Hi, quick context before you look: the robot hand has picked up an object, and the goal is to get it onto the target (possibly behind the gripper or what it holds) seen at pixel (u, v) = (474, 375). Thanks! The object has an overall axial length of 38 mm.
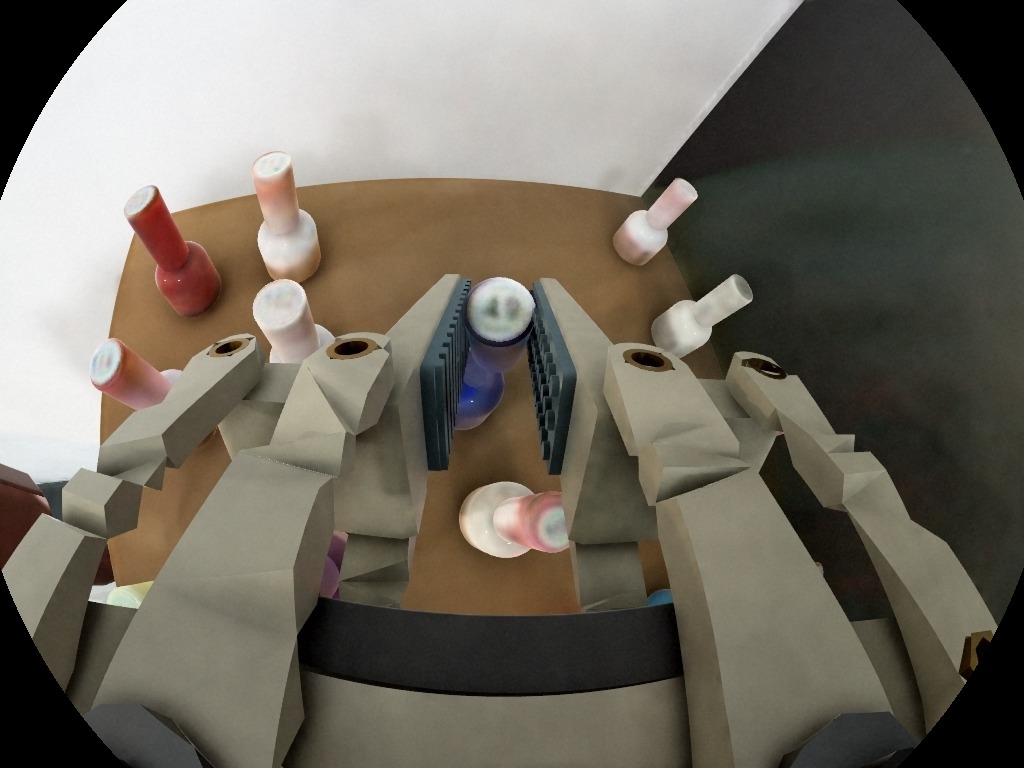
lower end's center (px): [497, 347]
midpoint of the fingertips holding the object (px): [498, 314]
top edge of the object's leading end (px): [497, 322]
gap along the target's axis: 25 mm
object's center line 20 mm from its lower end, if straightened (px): [517, 318]
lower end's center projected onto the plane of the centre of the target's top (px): [478, 374]
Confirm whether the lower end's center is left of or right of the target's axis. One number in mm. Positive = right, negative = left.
2
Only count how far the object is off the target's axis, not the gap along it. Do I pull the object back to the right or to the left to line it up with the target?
left
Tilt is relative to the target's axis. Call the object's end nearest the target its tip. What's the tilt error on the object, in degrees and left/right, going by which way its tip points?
15° right
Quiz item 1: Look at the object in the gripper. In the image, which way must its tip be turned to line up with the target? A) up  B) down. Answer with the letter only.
B
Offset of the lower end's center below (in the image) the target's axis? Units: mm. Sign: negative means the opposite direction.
0
